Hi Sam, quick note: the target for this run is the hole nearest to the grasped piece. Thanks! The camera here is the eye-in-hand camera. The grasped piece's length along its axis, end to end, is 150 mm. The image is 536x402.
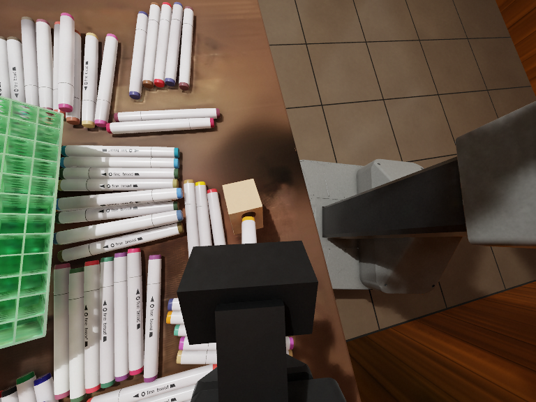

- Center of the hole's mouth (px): (248, 215)
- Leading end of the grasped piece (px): (248, 219)
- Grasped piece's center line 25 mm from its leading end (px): (249, 238)
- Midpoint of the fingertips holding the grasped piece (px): (253, 348)
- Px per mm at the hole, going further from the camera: 0.5
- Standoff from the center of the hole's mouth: 0.0019 m
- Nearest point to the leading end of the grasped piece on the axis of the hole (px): (249, 217)
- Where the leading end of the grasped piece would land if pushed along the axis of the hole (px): (248, 217)
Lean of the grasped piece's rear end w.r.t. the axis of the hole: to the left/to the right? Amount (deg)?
Left, 11°
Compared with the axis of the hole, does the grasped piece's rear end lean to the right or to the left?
Left
